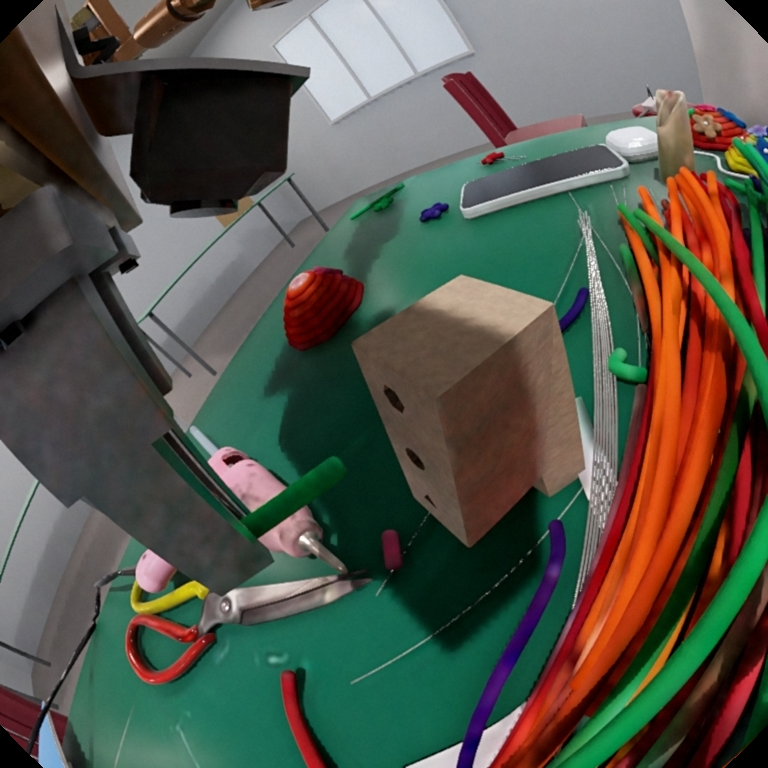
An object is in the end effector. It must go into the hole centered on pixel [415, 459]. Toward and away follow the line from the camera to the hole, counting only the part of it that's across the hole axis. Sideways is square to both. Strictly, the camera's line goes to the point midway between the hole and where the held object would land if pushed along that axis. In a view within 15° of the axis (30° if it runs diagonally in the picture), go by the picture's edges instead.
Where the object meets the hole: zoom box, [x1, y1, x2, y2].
[220, 380, 440, 600]
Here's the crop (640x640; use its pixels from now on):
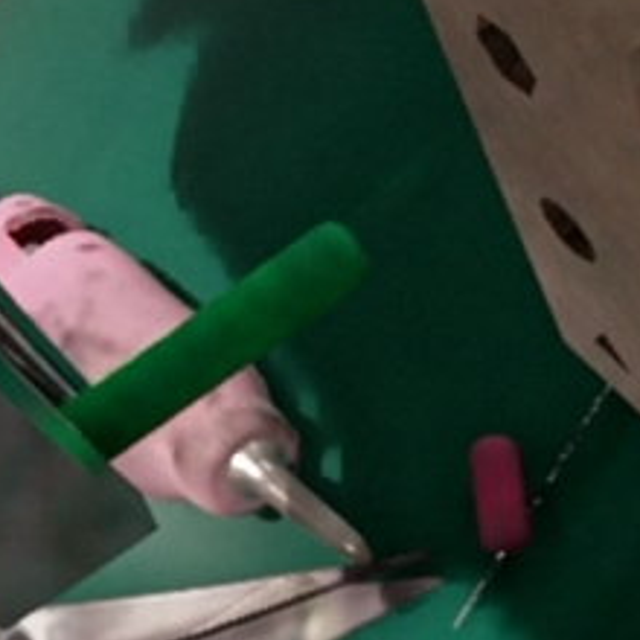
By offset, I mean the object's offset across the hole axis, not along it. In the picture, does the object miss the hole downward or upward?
It misses upward in the picture.
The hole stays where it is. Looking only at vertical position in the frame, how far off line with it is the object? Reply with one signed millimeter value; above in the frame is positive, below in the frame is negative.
+9.6 mm
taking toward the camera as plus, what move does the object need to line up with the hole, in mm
+4.6 mm
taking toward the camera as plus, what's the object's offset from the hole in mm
-4.6 mm
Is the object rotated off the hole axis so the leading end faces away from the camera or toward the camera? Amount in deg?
1° away
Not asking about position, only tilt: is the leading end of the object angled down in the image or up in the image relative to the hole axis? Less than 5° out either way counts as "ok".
ok
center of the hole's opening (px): (567, 230)
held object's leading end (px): (356, 243)
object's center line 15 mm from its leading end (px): (208, 349)
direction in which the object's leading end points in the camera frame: [0.78, -0.54, 0.33]
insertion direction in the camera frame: [0.78, -0.55, 0.31]
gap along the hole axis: 13.5 mm
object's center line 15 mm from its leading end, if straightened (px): (209, 350)
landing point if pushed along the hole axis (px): (484, 147)
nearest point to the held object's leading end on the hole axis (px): (434, 335)
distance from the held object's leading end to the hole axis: 10.6 mm
